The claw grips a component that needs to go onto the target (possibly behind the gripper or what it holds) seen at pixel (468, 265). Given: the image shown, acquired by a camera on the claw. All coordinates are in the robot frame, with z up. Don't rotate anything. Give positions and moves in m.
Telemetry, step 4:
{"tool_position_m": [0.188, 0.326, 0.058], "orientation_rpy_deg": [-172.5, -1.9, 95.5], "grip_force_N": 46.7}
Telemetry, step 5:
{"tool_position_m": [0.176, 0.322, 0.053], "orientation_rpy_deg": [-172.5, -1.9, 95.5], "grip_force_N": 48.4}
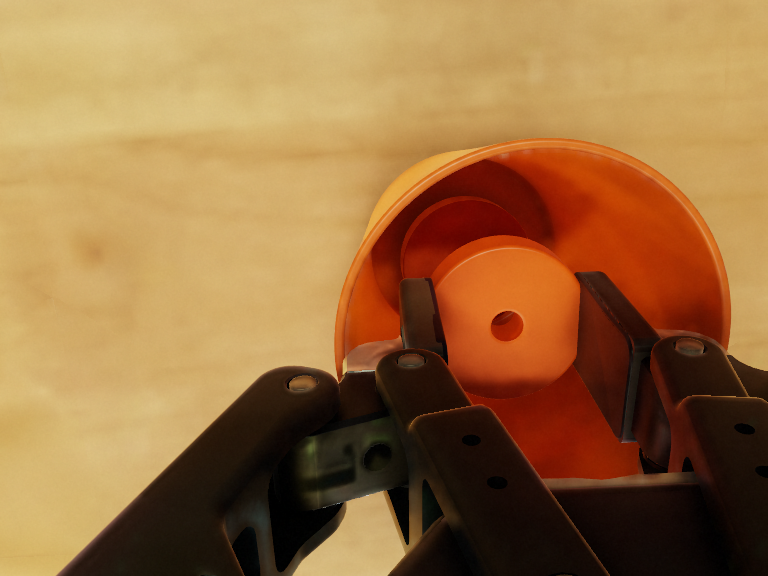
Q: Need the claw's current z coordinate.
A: 0.053 m

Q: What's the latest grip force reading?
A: 48.4 N

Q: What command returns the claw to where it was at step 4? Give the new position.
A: [0.188, 0.326, 0.058]
